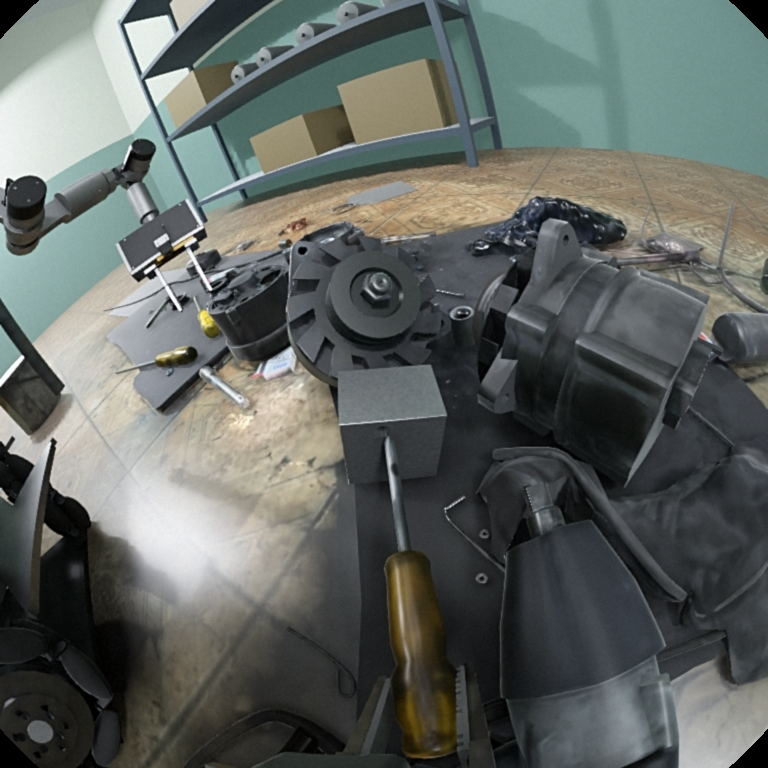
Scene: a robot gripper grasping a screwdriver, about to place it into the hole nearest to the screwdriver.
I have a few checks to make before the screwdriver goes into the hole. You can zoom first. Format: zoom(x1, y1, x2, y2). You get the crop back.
zoom(350, 400, 450, 500)
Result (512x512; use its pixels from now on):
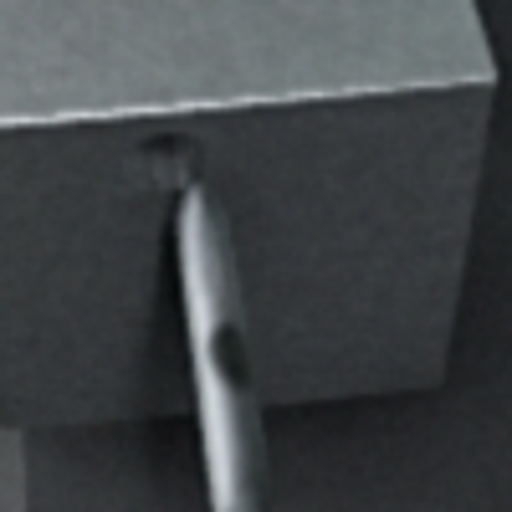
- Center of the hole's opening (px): (168, 162)
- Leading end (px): (195, 173)
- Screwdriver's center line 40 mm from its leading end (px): (232, 428)
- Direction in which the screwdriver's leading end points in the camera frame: [-0.09, -0.60, 0.79]
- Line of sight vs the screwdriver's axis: 45°
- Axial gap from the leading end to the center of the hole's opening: 2.1 mm
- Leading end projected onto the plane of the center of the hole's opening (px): (193, 160)
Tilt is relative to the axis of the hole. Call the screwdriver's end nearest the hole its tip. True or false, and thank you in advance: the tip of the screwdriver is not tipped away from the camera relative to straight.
False
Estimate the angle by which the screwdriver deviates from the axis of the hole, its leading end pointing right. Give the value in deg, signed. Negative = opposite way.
0
